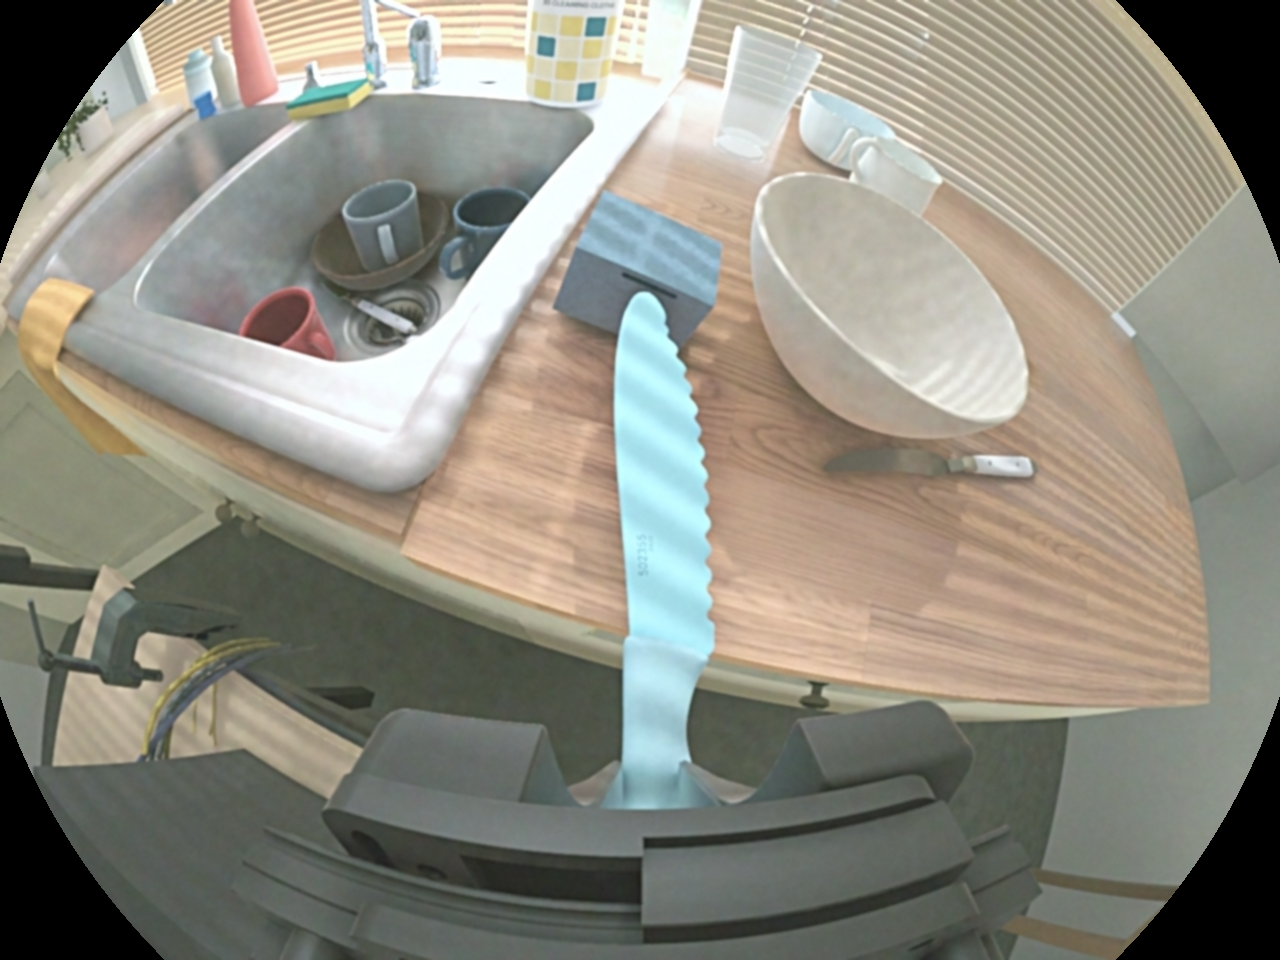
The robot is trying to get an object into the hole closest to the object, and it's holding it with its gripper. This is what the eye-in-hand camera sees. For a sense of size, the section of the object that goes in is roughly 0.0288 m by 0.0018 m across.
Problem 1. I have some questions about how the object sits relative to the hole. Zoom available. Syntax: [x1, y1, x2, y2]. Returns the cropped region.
[460, 210, 770, 520]
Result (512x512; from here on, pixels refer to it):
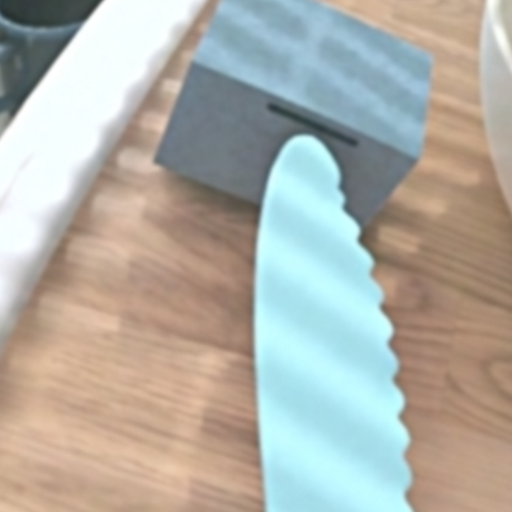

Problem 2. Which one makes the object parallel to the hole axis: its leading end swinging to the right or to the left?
right

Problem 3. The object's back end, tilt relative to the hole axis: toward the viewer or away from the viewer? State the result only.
away

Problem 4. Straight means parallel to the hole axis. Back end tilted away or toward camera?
away
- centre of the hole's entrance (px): [313, 124]
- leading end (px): [308, 137]
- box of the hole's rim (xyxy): [266, 103, 358, 146]
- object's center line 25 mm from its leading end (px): [310, 201]
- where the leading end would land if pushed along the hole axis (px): [311, 125]
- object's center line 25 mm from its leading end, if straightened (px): [292, 196]
